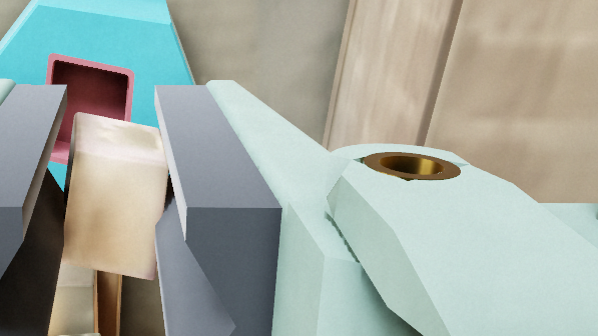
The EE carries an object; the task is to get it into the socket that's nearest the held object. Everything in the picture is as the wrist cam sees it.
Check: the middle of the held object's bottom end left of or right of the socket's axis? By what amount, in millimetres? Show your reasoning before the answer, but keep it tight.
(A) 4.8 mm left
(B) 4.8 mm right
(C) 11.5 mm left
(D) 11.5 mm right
Leading end at (113, 176), socket at (88, 118)
Gap along the axis ≈ 29.3 mm
Pushed straight in, it lands at (114, 103)
Its miss has a component of 24.6 px right
Scale that way ≈ 5.11 px/mm
Offset = 24.6 / 5.11 = 4.8 mm
Final answer: B

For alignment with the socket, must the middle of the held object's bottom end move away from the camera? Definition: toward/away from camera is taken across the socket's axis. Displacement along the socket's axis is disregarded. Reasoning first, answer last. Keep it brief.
Leading end at (113, 176), socket at (88, 118)
Gap along the axis ≈ 29.3 mm
Pushed straight in, it lands at (114, 103)
Its miss has a component of 16.0 px towards the camera
Scale that way ≈ 4.68 px/mm
Offset = 16.0 / 4.68 = 3.4 mm
Final answer: Yes

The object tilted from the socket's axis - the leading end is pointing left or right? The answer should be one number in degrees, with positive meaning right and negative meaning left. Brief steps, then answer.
Leading end at (113, 176)
10 mm back along its center line: (113, 209)
If it were straight, that would be at (113, 210)
The difference has a component of 0.4 px left
At about 6.97 px/mm, that's 0.4 / 6.97 = 0.1 mm
Its back end leans asin(0.1 / 10) = 1° that way, so its leading end points right
Final answer: 1

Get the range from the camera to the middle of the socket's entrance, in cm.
13.5 cm

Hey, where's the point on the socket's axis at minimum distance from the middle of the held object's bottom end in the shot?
(82, 193)

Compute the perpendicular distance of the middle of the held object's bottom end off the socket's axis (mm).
5.9
